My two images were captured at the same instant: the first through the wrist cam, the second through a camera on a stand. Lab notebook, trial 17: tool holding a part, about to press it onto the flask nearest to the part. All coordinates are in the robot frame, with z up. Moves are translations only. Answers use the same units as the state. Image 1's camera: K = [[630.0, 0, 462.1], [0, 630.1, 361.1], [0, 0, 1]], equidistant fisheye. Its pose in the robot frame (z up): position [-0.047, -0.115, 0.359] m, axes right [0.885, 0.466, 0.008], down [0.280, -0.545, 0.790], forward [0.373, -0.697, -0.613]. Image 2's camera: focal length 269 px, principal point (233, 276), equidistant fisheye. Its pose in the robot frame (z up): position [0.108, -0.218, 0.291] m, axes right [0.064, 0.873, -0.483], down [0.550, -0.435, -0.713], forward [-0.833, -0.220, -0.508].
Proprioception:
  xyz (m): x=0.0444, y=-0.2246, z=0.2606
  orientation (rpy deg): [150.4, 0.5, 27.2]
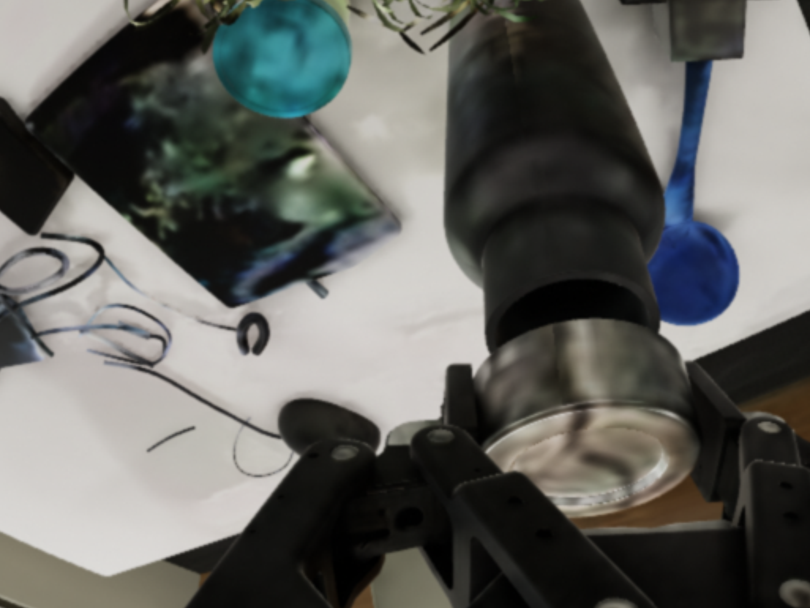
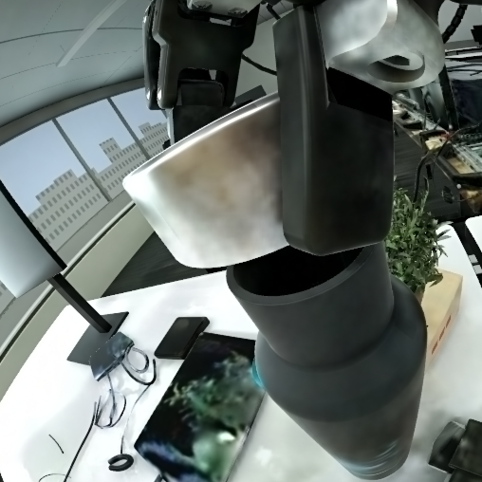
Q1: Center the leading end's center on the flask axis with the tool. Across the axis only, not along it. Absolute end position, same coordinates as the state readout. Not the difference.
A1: x=0.0437, y=-0.2223, z=0.2606
